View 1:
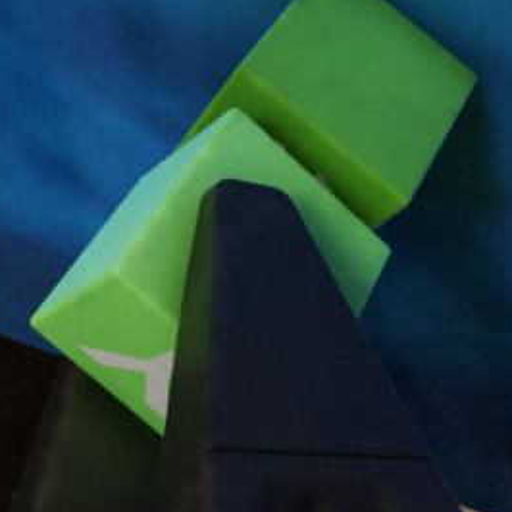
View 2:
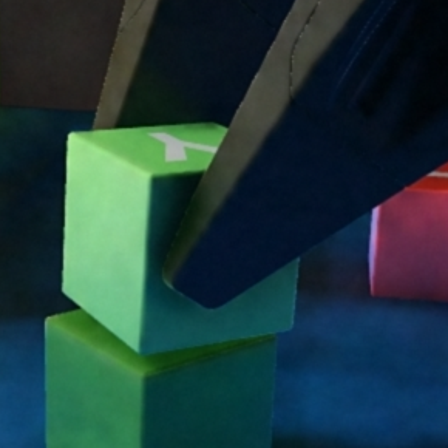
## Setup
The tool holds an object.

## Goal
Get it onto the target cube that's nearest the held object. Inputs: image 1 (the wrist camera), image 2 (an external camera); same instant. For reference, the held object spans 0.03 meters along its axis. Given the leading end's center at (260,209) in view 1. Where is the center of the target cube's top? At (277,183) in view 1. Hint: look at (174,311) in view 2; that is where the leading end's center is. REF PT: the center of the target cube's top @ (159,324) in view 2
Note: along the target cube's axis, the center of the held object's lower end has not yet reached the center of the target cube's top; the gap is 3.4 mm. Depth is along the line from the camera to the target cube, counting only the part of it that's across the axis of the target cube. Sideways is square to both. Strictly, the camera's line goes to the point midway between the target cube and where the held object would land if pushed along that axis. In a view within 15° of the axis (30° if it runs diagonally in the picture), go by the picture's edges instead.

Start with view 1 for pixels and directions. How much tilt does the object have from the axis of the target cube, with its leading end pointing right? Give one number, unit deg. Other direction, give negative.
-2
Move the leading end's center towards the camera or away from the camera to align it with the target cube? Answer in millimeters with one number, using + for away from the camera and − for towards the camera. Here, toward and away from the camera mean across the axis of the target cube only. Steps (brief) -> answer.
View 1: leading end at (260,209), target cube at (277,183)
View 2: leading end at (174,311), target cube at (159,324)
Let g be the gap along the axis, d the offset away from view 1's camera, and s the offset to the right in view 1
s ≈ 0.2 mm
In view 1 it looks 4.6 mm out along the axis: 0.8 g + 0.59 d = 4.6
In view 2 it looks 2.3 mm out along the axis: 0.92 g - 0.28 d + 0.27 s = 2.3
Solving: g = 3.4 mm, d = 3.2 mm
Answer: -3.2
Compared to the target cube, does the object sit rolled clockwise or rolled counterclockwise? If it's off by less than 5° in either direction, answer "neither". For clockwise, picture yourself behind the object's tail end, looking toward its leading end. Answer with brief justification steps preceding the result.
Across its leading end, its midline runs from (185,142) to (332,275)
Matched to the target cube, that would run from (179,148) to (340,270)
So it's rolled about 9° clockwise
Answer: clockwise
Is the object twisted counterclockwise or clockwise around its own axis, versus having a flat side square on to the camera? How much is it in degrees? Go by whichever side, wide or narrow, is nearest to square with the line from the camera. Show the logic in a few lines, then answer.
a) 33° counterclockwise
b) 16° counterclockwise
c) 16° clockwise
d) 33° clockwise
Across its leading end, its midline runs from (185,142) to (332,275)
Square to the camera, that would run from (175,154) to (345,265)
So it's rolled about 16° clockwise
Answer: c
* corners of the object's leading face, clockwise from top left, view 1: (142,175), (237,102), (394,248), (278,297)
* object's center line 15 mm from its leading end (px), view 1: (210,286)
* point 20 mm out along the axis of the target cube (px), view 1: (207,282)
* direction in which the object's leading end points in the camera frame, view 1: [0.46, -0.63, 0.63]
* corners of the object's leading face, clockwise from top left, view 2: (60,293), (202,273), (294,331), (139,357)
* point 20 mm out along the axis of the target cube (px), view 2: (162,217)
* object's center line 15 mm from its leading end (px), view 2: (179,230)
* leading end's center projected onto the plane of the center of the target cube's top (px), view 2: (173,329)
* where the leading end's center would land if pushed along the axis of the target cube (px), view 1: (270,194)
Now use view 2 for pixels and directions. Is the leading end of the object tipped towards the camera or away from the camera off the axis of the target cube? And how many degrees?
0°
